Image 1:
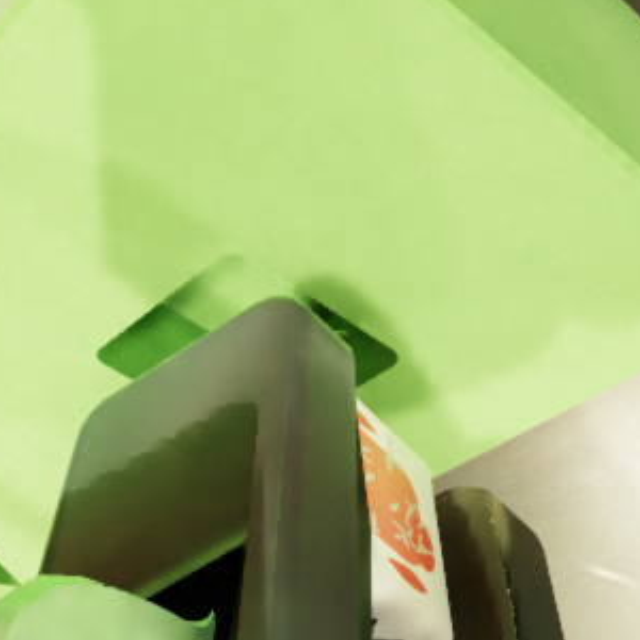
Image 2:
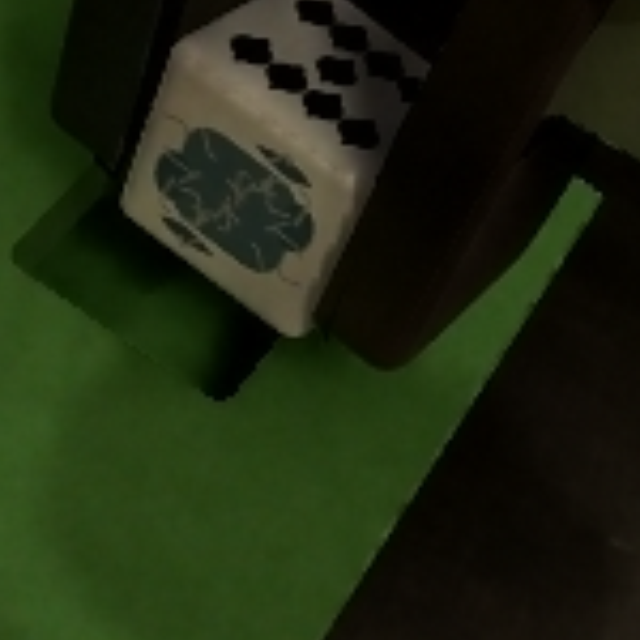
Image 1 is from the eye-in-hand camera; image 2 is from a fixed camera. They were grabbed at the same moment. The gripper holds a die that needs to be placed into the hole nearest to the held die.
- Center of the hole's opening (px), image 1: (245, 357)
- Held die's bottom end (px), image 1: (291, 449)
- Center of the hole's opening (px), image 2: (180, 257)
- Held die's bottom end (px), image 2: (266, 233)
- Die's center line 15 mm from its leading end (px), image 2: (330, 81)
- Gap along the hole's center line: 7 mm
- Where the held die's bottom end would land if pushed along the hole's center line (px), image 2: (238, 285)
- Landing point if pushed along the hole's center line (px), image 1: (293, 376)

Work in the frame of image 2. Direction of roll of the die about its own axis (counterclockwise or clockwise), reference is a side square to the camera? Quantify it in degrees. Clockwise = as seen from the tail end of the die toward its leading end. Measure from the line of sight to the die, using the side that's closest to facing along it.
Clockwise, 20 degrees

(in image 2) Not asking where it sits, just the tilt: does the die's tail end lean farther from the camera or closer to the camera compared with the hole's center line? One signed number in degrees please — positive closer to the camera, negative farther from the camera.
-8

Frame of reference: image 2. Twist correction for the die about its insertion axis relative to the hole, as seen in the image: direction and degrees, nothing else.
counterclockwise 9°

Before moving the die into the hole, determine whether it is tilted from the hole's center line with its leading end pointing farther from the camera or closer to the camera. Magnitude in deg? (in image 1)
Farther, 9 degrees
